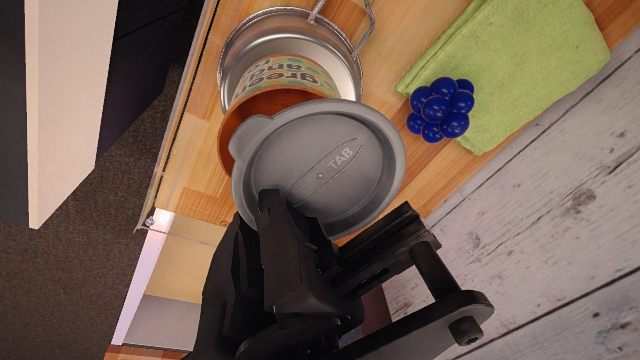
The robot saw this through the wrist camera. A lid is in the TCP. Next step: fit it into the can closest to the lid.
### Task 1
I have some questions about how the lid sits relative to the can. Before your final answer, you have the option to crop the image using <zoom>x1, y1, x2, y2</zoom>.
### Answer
<zoom>110, 0, 470, 360</zoom>
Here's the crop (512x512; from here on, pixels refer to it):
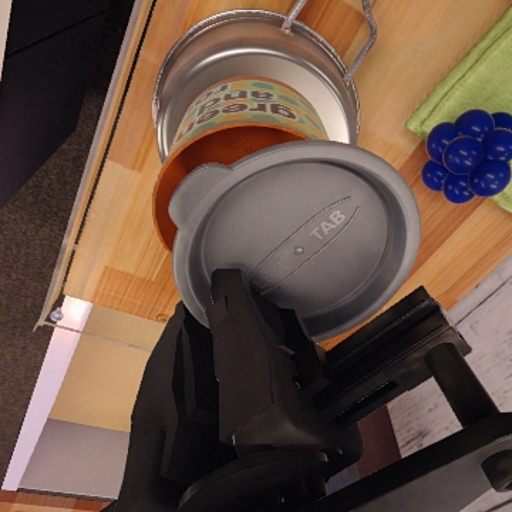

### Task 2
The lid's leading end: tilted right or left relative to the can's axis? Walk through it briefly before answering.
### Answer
Leading end at [298, 249]
10 mm back along its center line: [306, 272]
If it were straight, that would be at [301, 273]
The difference has a component of 5.1 px right
At about 3.92 px/mm, that's 5.1 / 3.92 = 1.3 mm
Its rear end leans asin(1.3 / 10) = 7° that way, so its leading end points left
Final answer: Left

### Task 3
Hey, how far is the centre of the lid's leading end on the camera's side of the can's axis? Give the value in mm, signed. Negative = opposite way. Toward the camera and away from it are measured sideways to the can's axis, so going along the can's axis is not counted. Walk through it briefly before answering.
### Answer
Leading end at [298, 249], can at [255, 219]
Gap along the axis ≈ 21.4 mm
Pushed straight in, it lands at [292, 208]
Its miss has a component of 8.5 px toward the camera
Scale that way ≈ 2.67 px/mm
Offset = 8.5 / 2.67 = 3.2 mm
Final answer: 3.2
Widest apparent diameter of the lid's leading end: 198 px
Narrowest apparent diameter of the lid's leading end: 157 px
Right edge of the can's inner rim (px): [349, 213]
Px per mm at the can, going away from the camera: 2.6
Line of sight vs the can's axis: 33°
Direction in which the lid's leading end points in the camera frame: [-0.22, -0.59, 0.78]
